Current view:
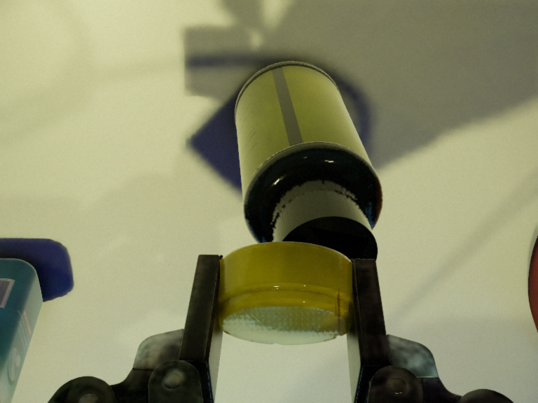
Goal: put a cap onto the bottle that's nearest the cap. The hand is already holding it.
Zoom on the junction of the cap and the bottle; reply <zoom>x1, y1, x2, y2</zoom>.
<zoom>150, 70, 460, 380</zoom>
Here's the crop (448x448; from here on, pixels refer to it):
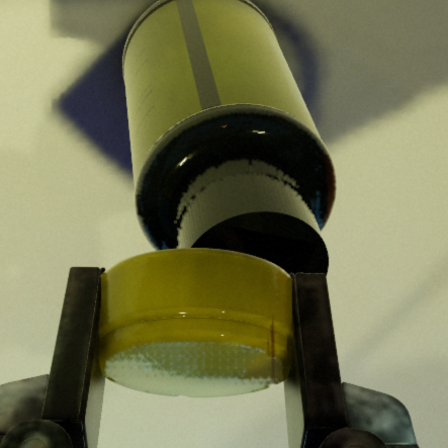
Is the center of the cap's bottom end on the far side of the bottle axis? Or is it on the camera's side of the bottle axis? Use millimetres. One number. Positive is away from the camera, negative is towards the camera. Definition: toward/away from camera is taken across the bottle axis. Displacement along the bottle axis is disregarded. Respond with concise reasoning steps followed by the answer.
Leading end at [195, 289], bottle at [255, 271]
Gap along the axis ≈ 10.4 mm
Pushed straight on, it lands at [190, 257]
Its miss has a component of 27.0 px towards the camera
Scale that way ≈ 3.54 px/mm
Offset = 27.0 / 3.54 = 7.6 mm
=> -7.6
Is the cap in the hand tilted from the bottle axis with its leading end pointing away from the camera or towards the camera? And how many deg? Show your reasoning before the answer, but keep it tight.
If it were straight, the cap would be seen about 42° from end-on
It's seen about 67° from end-on
Its back end leans 67 - 42 = 25° away from the camera, so its leading end points towards the camera
=> towards, 25 degrees
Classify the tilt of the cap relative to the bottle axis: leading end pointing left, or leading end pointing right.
right
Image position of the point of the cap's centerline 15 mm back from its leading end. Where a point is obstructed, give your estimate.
[195, 361]
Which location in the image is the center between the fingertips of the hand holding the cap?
[195, 299]
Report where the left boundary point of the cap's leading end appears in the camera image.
[100, 292]
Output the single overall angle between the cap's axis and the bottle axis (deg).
27 degrees
